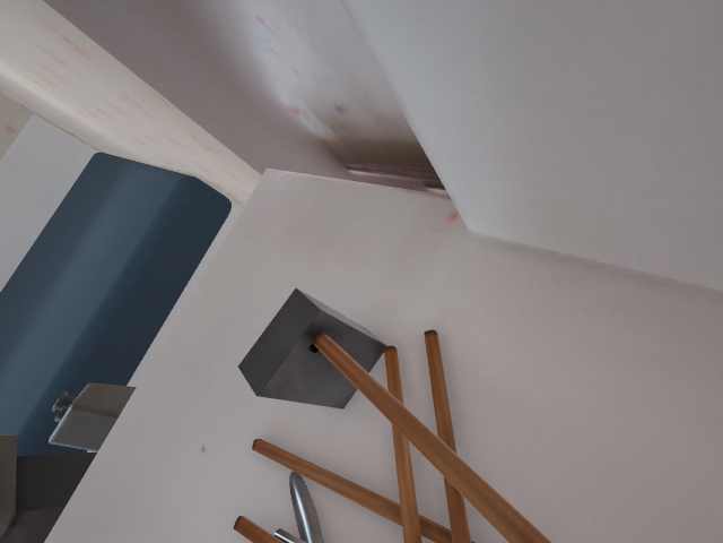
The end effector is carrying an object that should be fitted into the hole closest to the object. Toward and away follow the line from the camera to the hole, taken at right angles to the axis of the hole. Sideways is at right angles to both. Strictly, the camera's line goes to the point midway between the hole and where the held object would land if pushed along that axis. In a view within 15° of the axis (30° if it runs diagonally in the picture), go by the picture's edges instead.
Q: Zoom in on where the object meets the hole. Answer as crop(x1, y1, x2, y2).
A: crop(270, 290, 390, 410)
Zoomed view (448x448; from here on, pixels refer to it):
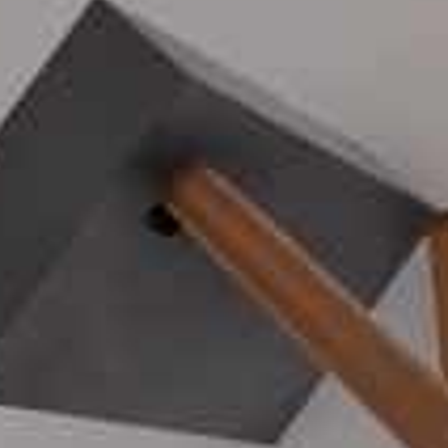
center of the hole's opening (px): [175, 208]
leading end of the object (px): [185, 182]
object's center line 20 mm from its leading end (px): [268, 263]
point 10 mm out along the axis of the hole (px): [215, 250]
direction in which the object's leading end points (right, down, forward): [-0.63, -0.37, 0.69]
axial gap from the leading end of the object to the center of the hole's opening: 1.2 mm
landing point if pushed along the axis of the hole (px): [180, 178]
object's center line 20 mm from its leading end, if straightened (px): [271, 269]
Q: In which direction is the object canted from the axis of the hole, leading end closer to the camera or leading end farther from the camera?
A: farther
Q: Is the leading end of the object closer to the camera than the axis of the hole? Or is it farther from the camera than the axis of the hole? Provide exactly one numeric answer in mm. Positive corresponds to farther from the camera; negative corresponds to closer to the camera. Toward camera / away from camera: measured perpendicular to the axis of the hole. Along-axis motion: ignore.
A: -4.0
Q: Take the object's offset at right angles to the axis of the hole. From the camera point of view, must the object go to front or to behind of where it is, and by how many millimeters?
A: To behind, 4.0 mm
